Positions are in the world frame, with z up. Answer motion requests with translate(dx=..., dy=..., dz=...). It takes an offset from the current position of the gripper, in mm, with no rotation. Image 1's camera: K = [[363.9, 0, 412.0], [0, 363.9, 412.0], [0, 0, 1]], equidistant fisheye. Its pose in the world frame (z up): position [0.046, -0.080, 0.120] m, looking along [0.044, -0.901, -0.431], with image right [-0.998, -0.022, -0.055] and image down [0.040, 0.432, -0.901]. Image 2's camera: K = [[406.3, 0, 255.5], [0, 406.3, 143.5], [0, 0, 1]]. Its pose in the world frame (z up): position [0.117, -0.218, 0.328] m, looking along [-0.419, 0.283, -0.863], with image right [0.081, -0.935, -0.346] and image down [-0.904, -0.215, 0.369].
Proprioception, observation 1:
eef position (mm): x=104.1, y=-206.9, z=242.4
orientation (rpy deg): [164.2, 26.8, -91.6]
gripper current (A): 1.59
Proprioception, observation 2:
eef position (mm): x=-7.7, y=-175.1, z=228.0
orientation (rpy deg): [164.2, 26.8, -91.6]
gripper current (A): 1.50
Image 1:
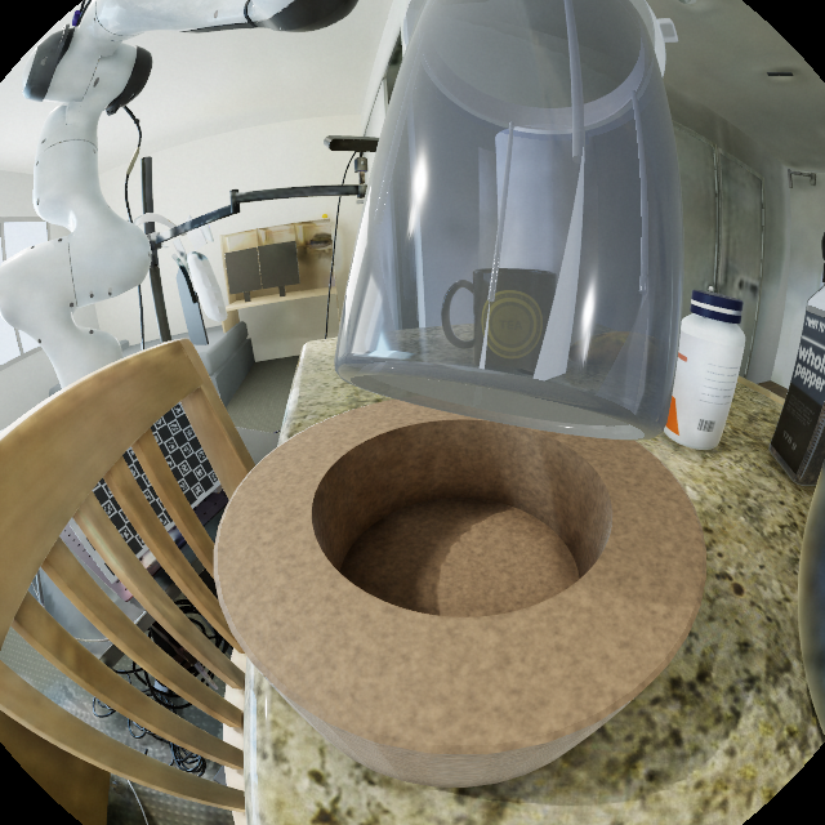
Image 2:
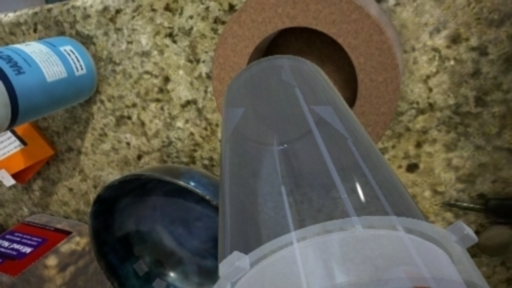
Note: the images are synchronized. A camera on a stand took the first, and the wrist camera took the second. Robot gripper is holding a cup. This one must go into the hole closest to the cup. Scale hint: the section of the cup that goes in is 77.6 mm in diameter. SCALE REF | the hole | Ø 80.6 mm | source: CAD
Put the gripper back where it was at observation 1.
translate(dx=111.8, dy=-31.8, dz=14.4)

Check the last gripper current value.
1.50 A

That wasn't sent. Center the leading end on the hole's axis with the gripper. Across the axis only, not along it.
translate(dx=6.5, dy=-6.6, dz=0.0)
